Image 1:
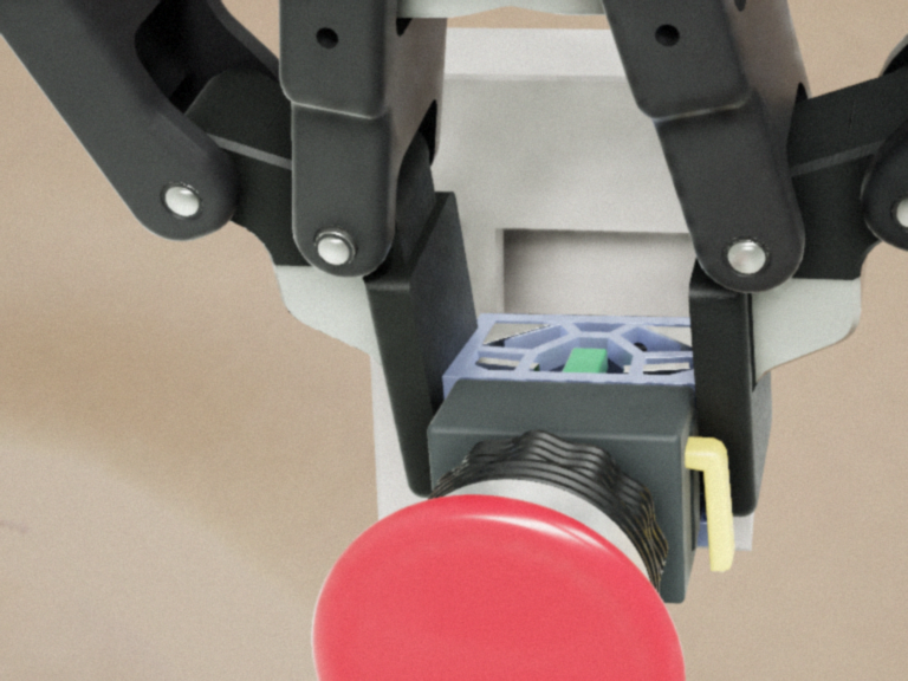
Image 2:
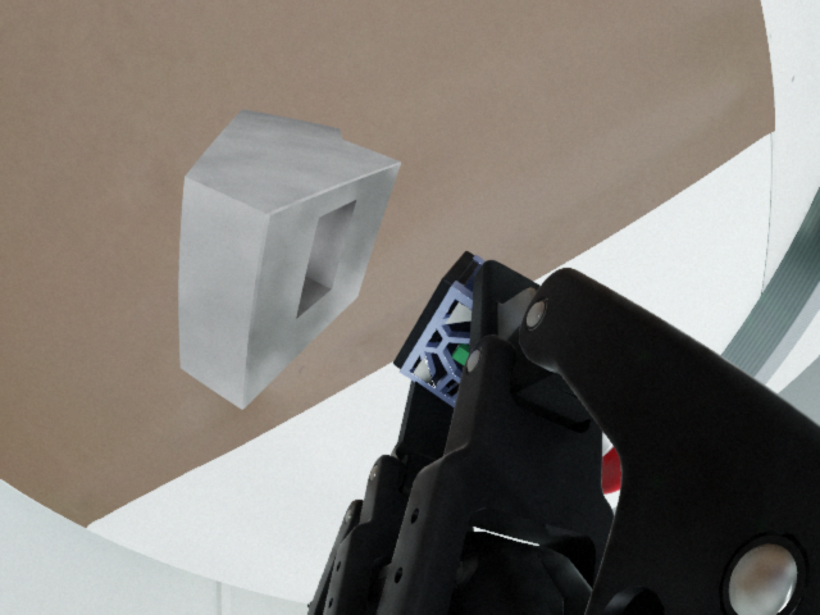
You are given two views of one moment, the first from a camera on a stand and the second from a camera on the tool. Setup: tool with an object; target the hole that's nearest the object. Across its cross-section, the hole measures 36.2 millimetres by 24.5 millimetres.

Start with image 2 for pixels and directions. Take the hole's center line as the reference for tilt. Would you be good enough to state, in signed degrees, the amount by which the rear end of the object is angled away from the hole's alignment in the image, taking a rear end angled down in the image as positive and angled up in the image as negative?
+7.3°
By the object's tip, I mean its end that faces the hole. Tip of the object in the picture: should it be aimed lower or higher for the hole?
lower
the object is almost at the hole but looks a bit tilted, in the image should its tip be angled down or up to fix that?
its tip should be angled down.
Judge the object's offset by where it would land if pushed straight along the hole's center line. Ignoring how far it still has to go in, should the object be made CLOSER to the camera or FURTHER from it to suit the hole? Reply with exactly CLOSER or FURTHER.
FURTHER
